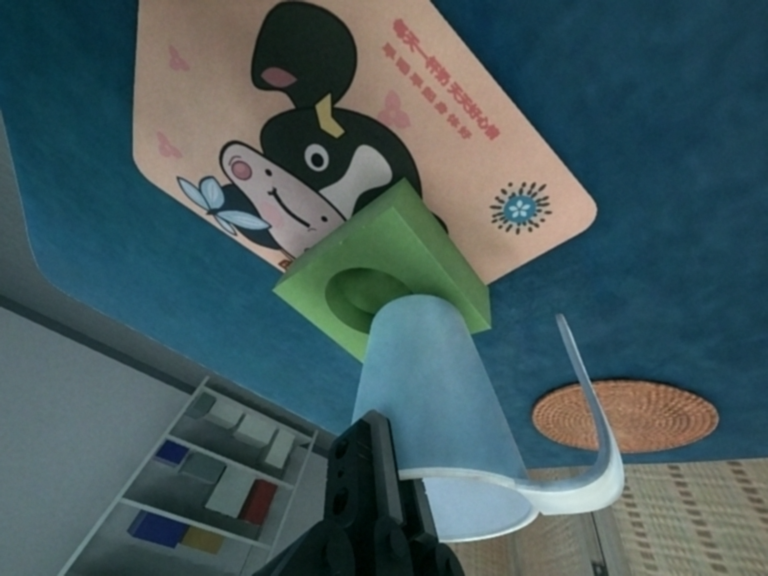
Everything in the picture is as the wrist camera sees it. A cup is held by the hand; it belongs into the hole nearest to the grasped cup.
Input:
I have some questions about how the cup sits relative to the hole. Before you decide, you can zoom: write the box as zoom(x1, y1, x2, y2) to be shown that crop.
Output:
zoom(230, 146, 660, 576)
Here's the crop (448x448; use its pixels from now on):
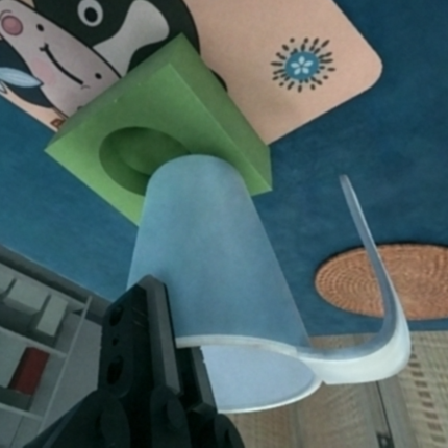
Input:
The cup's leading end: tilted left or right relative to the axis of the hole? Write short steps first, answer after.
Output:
Leading end at (194, 189)
50 mm back along its center line: (201, 258)
If it were straight, that would be at (182, 262)
The difference has a component of 16.3 px right
At about 1.93 px/mm, that's 16.3 / 1.93 = 8.4 mm
Its tail end leans asin(8.4 / 50) = 10° that way, so its leading end points left
Answer: left
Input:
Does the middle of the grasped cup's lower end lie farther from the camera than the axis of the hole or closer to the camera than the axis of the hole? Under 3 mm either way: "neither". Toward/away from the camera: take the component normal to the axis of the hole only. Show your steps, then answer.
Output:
Leading end at (194, 189), hole at (146, 166)
Gap along the axis ≈ 7.1 mm
Pushed straight in, it lands at (196, 181)
Its miss has a component of 2.2 px farther from the camera
Scale that way ≈ 0.98 px/mm
Offset = 2.2 / 0.98 = 2.2 mm
Answer: neither
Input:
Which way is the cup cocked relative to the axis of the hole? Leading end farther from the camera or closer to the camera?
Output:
farther
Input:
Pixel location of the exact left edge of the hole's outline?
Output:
(98, 153)
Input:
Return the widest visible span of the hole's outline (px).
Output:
102 px
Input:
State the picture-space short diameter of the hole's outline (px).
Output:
67 px
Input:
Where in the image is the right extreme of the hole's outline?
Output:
(196, 179)
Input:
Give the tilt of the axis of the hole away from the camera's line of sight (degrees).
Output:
49°
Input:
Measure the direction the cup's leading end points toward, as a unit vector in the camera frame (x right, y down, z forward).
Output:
[0.03, -0.59, 0.81]
